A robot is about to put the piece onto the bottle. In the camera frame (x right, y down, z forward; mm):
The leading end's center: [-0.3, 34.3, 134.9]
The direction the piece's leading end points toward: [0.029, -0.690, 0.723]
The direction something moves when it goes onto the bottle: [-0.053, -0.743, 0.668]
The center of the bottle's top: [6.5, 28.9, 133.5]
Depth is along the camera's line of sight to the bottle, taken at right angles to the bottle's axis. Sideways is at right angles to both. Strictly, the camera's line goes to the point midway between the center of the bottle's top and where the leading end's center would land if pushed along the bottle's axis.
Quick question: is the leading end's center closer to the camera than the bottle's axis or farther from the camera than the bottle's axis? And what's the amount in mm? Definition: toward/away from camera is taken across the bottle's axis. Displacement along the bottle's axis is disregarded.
4.3 mm farther
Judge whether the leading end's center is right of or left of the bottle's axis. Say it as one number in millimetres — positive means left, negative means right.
7.2
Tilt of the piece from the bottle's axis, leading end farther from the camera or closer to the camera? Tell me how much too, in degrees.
5 degrees farther
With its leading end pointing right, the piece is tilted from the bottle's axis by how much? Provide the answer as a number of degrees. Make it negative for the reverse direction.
4
